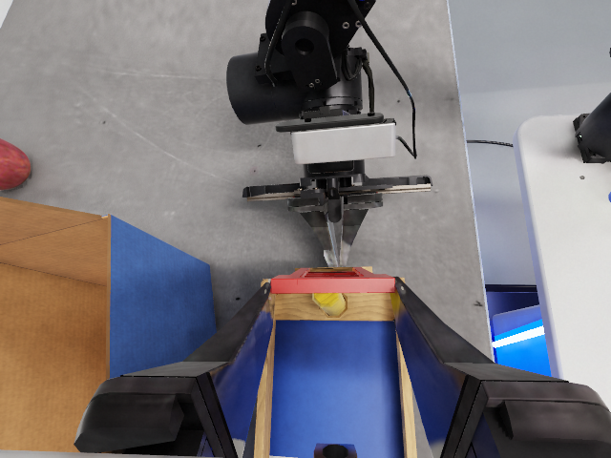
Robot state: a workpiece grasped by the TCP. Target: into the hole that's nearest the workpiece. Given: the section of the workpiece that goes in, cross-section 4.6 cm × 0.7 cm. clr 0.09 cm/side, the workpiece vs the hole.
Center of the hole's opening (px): (332, 276)
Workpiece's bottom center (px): (331, 271)
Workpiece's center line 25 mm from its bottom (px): (331, 274)
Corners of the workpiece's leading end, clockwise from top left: (302, 268), (359, 268), (359, 274), (302, 275)
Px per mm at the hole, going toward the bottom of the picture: 1.2
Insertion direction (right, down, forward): [0.17, 0.32, 0.93]
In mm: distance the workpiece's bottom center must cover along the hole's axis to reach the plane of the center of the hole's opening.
Can't tell exactly from nearly end-on: about 0 to 17 mm. A side view would help.
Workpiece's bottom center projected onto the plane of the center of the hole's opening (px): (332, 273)
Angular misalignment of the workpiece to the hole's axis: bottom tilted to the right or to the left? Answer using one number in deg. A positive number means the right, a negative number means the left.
-5
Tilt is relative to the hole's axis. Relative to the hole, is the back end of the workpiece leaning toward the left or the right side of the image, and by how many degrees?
Toward the right side, 5 degrees
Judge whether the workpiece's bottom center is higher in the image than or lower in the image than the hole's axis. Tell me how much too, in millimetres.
Higher, 1.7 mm
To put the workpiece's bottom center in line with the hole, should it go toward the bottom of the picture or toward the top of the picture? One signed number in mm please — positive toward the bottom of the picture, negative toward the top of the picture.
1.7
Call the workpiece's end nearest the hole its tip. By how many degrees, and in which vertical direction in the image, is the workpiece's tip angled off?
15° up
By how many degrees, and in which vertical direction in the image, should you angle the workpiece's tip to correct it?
15° down
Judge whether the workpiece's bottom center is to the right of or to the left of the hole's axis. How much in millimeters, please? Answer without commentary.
Left, 0.5 mm
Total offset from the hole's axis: 1.8 mm
